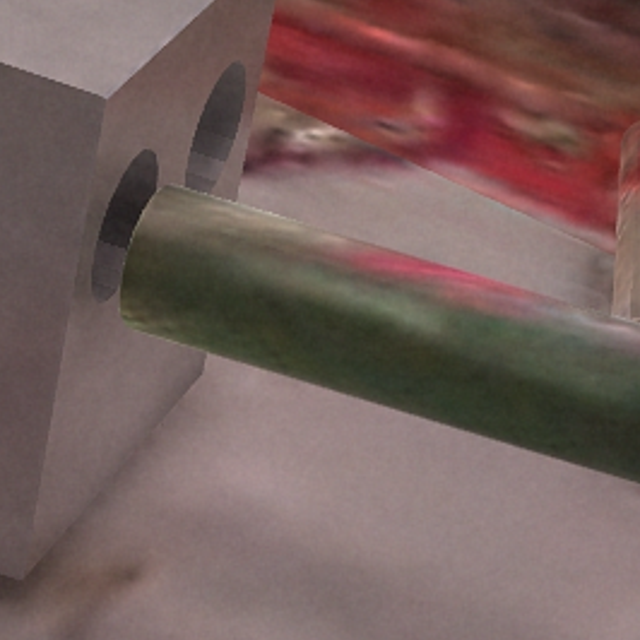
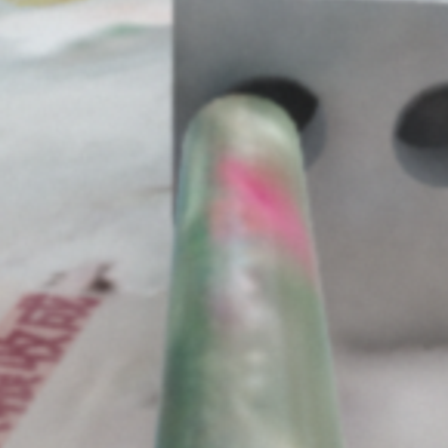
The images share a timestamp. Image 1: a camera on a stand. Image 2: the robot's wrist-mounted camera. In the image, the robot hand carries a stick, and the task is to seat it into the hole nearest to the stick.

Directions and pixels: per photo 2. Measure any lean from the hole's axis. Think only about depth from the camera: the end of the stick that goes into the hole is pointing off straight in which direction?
Away from the camera
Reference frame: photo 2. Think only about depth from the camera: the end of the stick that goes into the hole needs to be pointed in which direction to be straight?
Toward the camera
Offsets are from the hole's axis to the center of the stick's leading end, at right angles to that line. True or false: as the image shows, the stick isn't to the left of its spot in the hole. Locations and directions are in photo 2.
False
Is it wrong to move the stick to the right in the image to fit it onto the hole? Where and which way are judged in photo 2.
No
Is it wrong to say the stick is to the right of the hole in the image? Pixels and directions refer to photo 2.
Yes
